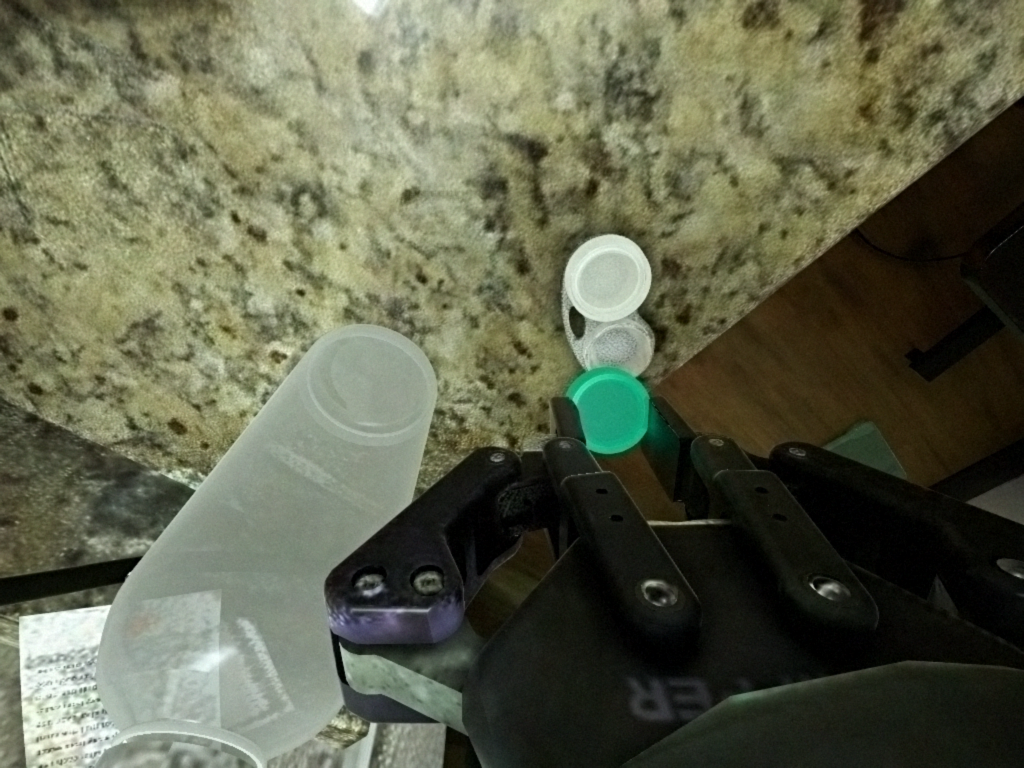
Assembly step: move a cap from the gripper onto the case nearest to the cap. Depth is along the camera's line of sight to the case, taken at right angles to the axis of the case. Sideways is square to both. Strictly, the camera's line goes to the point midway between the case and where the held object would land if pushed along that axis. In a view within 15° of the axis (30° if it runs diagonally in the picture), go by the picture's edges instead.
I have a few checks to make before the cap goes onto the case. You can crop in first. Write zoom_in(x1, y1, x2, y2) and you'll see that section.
zoom_in(490, 250, 720, 480)
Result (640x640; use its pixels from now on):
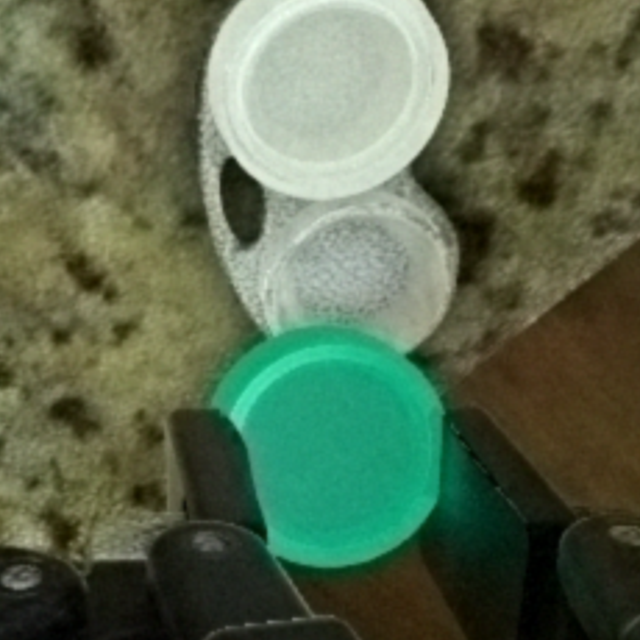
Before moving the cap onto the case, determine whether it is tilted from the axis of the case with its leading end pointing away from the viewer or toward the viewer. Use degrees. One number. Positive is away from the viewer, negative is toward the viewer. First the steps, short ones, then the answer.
Leading end at (319, 441)
10 mm back along its center line: (336, 456)
If it were straight, that would be at (334, 486)
The difference has a component of 23.5 px toward the viewer
At about 6.24 px/mm, that's 23.5 / 6.24 = 3.8 mm
Its back end leans asin(3.8 / 10) = 22° that way, so its leading end points away from the viewer
=> 22
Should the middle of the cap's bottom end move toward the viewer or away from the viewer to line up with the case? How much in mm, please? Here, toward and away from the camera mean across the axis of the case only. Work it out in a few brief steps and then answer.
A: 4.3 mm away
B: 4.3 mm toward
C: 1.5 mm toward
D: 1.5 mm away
Leading end at (319, 441), case at (359, 292)
Gap along the axis ≈ 24.3 mm
Pushed straight on, it lands at (288, 346)
Its miss has a component of 24.7 px away from the viewer
Scale that way ≈ 5.71 px/mm
Offset = 24.7 / 5.71 = 4.3 mm
=> B
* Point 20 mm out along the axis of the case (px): (393, 365)
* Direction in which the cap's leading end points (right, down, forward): [-0.01, -0.14, 0.99]
